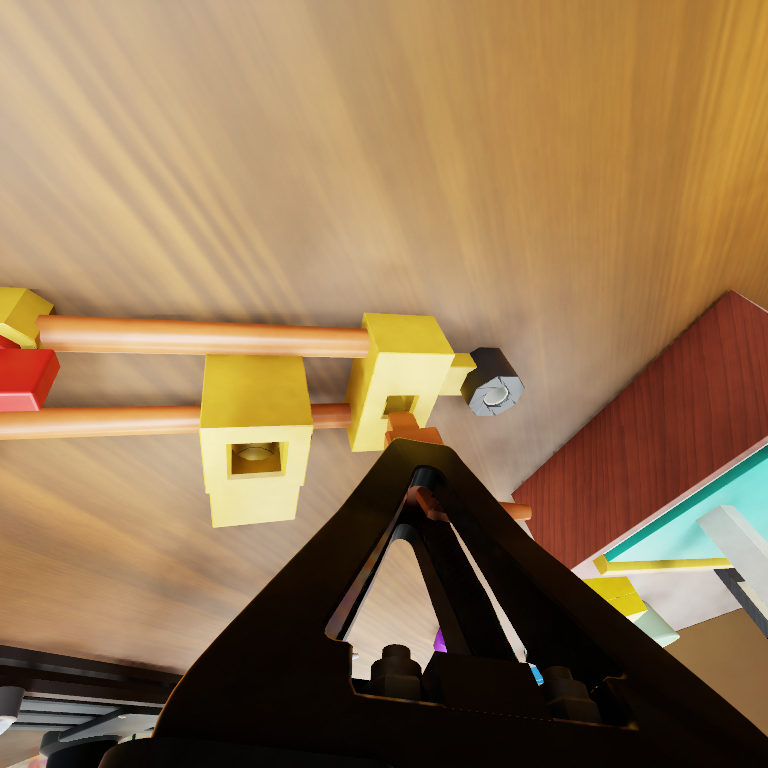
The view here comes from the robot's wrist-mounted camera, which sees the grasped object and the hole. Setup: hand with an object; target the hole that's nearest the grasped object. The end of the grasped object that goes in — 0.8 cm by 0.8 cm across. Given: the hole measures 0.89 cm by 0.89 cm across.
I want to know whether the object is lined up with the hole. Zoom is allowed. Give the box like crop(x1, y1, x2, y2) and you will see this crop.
crop(340, 340, 440, 440)
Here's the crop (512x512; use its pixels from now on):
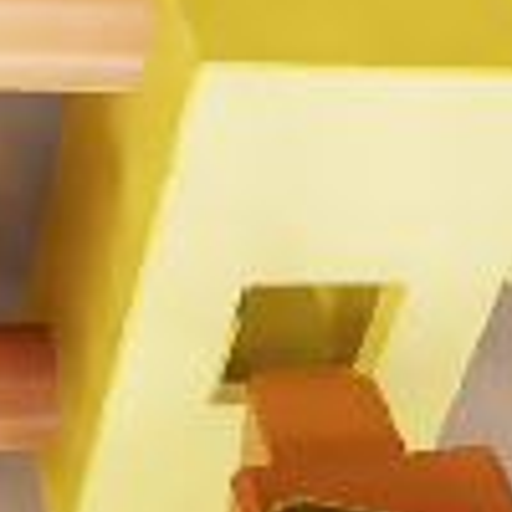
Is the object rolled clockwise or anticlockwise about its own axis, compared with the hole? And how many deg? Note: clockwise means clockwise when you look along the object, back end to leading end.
Anticlockwise, 7 degrees
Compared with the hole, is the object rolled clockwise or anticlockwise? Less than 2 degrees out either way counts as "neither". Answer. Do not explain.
Anticlockwise
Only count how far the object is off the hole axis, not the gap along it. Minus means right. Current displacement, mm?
2 mm
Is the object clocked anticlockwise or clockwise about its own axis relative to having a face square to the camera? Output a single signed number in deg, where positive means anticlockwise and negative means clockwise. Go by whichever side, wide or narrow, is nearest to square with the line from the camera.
-20
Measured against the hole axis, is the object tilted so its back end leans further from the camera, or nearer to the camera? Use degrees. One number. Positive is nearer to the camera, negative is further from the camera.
9
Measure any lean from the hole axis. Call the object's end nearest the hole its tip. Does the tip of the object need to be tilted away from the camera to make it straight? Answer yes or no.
no
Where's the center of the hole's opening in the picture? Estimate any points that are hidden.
(305, 344)
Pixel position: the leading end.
(294, 402)
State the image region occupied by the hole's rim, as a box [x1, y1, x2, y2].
[216, 288, 397, 399]
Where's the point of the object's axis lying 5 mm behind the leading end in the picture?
(314, 455)
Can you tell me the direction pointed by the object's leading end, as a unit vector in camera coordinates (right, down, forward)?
[-0.21, -0.56, 0.80]
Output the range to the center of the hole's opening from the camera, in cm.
13.4 cm
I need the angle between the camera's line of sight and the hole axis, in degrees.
50 degrees
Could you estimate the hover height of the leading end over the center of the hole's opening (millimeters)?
4 mm
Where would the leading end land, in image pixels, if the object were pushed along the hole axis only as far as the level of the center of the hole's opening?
(277, 353)
